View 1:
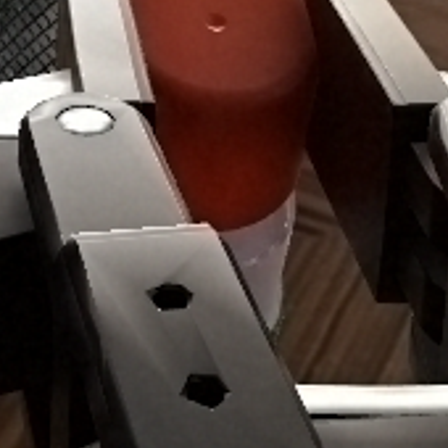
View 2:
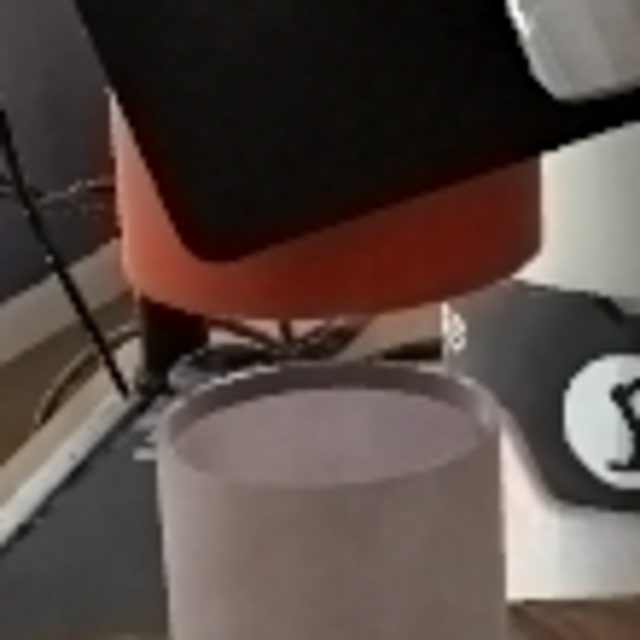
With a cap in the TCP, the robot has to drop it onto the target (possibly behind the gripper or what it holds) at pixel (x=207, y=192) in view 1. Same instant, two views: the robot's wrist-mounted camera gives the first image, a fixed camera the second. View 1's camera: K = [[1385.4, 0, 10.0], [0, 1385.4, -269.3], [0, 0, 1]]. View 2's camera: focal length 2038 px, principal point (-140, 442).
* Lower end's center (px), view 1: (195, 143)
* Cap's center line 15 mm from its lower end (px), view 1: (209, 60)
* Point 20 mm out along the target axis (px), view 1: (226, 89)
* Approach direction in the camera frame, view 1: [-0.04, 0.82, 0.57]
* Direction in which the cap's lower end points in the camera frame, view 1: [-0.04, 0.82, 0.56]
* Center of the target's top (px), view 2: (324, 417)
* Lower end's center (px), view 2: (329, 254)
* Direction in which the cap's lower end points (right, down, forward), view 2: [0.14, 0.92, 0.36]
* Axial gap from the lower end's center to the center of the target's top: 12.9 mm
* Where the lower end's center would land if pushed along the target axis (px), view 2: (340, 439)
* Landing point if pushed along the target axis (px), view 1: (183, 208)
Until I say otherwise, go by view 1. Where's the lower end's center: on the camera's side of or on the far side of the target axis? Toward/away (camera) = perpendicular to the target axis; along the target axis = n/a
Camera's side
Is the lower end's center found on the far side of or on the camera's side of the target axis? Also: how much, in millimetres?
3.4 mm to the camera's side
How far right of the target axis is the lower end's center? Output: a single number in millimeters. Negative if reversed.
-2.6
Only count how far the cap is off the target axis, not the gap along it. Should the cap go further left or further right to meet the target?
right
